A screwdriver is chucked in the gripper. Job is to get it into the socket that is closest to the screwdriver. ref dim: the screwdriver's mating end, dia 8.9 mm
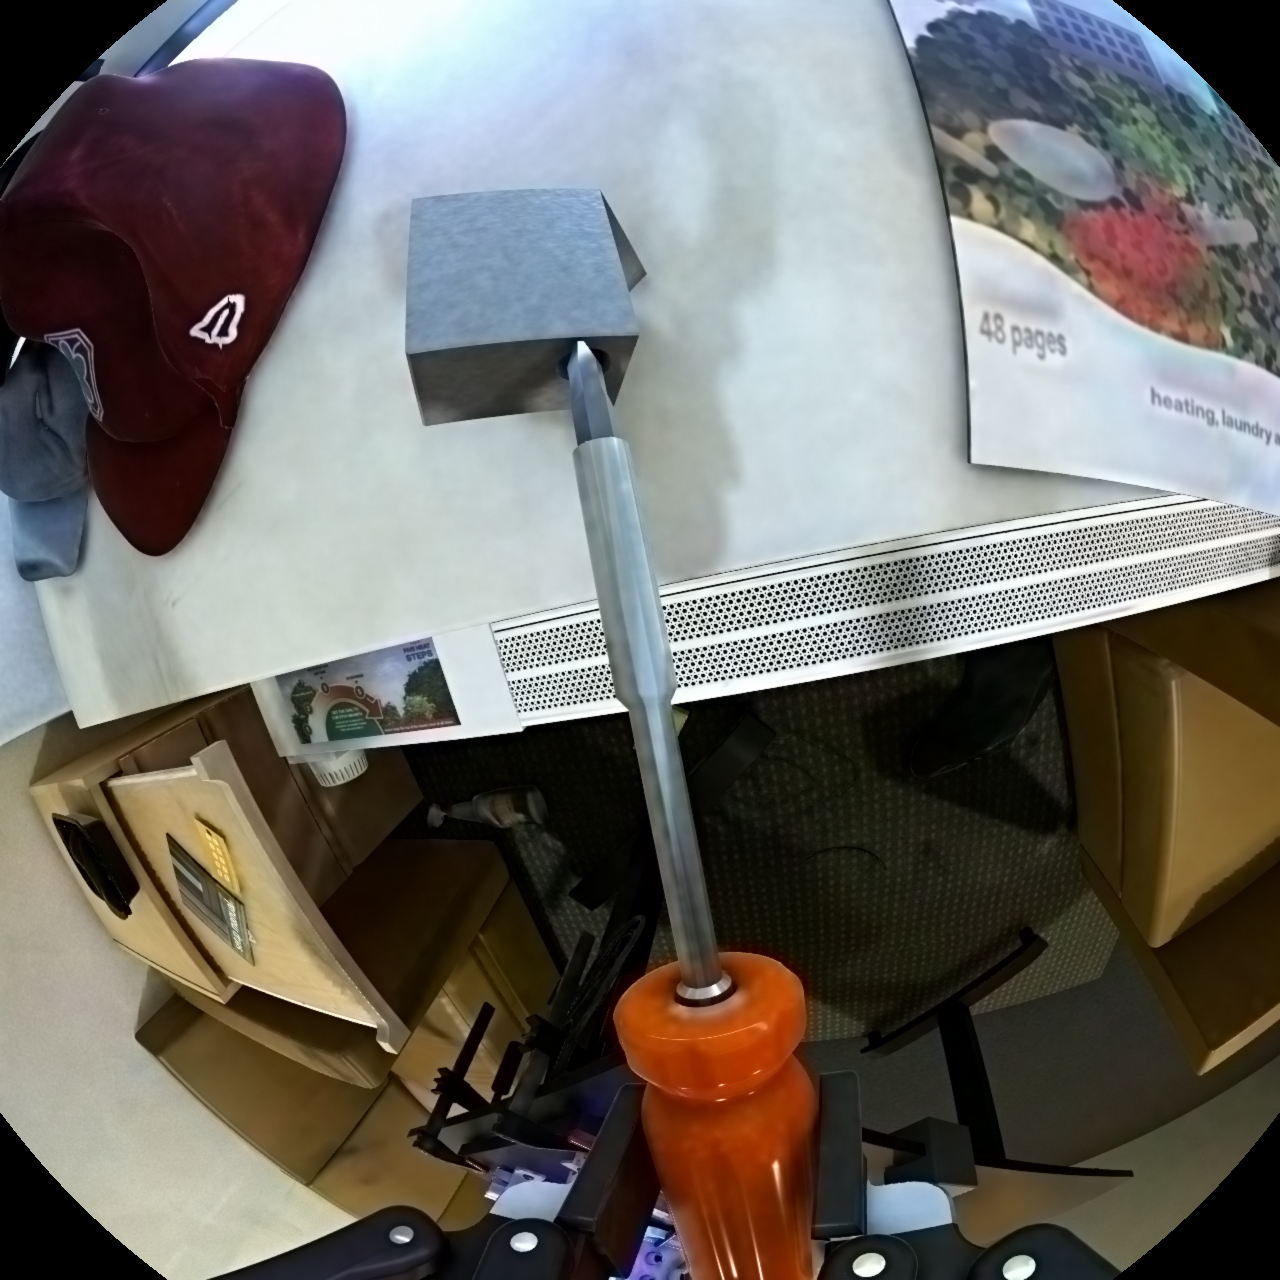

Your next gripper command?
Move the screwdriver 8.5 mm to the far side. Then push it straight in.

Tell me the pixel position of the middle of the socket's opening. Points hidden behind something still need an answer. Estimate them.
(584, 365)

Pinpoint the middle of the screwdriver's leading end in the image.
(580, 344)

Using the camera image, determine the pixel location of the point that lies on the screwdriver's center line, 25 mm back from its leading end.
(604, 470)

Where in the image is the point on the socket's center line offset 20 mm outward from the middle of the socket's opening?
(602, 457)

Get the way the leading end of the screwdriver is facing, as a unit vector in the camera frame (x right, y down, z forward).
[-0.19, -0.98, 0.12]

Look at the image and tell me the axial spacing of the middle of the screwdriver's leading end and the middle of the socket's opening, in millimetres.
1.4 mm

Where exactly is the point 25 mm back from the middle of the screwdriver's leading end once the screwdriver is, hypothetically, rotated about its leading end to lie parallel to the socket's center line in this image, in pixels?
(604, 470)

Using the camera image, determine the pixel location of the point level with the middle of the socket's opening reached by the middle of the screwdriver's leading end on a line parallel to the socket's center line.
(578, 338)
